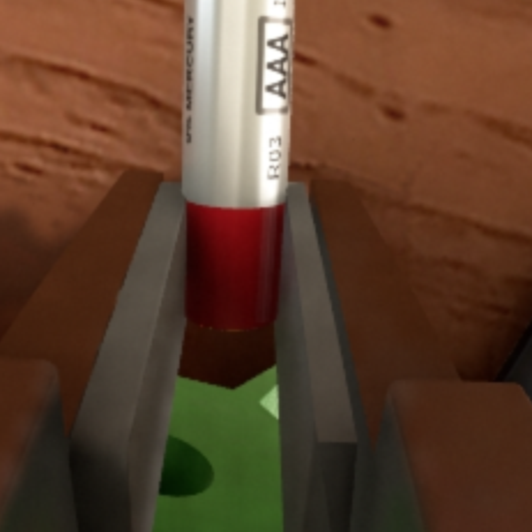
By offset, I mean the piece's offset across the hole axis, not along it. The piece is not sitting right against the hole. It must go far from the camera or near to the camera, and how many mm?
Near to the camera, by 2.6 mm.
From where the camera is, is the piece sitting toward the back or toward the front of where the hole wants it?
back
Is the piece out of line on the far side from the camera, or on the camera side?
On the far side from the camera, 2.6 mm.
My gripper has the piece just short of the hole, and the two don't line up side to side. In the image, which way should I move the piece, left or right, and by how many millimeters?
Left, 2.8 mm
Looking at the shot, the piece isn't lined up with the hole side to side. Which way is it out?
Right
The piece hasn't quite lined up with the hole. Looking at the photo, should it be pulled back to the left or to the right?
It should be pulled back to the left.
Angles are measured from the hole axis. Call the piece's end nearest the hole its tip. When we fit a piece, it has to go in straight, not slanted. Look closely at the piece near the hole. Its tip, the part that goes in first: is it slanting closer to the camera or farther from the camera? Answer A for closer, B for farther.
B
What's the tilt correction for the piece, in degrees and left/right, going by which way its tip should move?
15° left
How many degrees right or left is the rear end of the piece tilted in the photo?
15° left.
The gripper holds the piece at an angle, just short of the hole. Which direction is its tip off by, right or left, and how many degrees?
Right, 15 degrees
